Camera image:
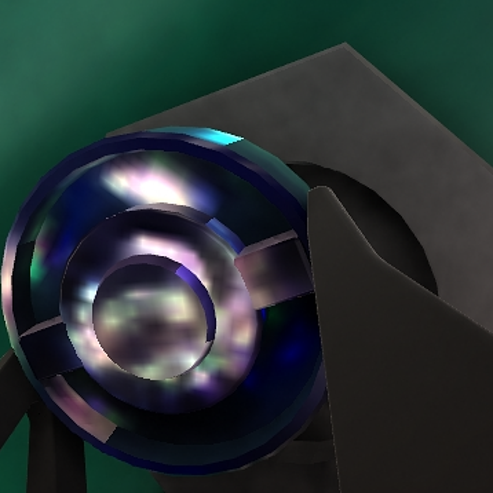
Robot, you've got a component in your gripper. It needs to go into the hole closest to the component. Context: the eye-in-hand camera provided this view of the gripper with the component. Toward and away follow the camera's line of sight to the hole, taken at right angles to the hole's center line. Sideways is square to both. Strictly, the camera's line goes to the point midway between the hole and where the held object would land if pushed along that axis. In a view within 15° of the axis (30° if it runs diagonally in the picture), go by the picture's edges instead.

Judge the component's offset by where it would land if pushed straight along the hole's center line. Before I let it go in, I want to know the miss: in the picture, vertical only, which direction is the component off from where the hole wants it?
Up
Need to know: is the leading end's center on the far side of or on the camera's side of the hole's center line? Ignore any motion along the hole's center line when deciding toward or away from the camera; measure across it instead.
far side
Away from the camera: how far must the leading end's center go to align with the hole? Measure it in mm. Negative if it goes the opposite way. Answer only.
-9.8
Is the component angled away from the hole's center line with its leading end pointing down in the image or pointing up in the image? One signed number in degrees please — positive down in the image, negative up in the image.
-11.3
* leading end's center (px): (186, 283)
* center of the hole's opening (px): (275, 312)
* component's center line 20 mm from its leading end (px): (153, 317)
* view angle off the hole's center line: 16.7°
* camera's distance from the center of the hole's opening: 13.8 cm
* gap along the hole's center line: 16.2 mm
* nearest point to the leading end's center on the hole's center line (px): (255, 325)
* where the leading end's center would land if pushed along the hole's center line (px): (212, 275)
